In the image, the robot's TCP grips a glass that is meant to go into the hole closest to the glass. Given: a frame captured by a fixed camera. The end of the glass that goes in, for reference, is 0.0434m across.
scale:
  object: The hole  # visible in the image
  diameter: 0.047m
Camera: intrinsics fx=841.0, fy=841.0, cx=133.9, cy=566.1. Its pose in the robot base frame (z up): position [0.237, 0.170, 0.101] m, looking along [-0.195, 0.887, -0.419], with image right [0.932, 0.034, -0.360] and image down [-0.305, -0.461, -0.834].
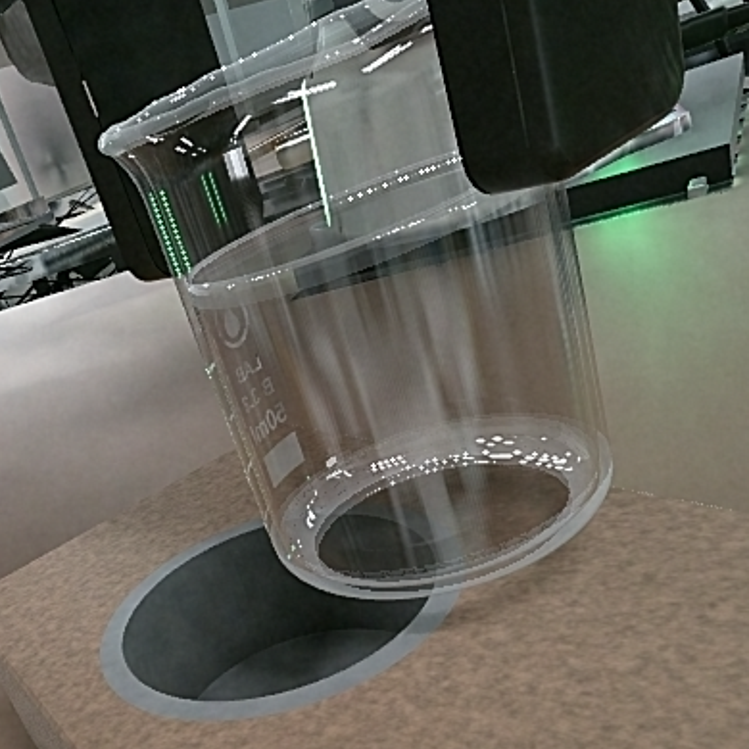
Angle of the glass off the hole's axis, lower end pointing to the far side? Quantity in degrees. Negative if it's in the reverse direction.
-1
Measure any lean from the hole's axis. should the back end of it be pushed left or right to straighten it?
right
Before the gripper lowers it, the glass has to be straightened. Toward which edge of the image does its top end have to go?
Right
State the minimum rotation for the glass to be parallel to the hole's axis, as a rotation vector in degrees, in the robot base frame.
[1, 1, 0]
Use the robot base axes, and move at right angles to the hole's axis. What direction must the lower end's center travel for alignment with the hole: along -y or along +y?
+y
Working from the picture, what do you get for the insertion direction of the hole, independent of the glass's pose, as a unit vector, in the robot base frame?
[0.00, 0.00, -1.00]
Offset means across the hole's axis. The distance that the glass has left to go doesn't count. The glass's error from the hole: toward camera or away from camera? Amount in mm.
Toward camera, 1.6 mm.
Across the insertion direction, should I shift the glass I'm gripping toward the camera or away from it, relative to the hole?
I should shift it away from the camera.
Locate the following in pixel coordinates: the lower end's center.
[437, 523]
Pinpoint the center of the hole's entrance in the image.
[270, 596]
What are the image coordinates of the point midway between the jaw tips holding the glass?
[350, 234]
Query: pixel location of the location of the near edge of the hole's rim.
[281, 693]
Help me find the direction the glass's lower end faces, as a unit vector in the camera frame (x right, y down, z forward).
[0.38, 0.83, 0.40]
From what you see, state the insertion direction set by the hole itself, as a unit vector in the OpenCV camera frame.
[0.36, 0.83, 0.42]
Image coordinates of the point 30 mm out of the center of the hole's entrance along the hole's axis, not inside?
[204, 410]
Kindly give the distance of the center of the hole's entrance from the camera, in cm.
12.6 cm
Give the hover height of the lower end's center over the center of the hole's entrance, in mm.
4.9 mm
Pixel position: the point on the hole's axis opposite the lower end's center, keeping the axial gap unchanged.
[260, 568]
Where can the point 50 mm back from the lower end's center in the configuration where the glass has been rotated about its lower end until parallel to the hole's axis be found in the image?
[343, 138]
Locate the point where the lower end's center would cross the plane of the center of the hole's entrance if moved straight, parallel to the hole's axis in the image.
[444, 553]
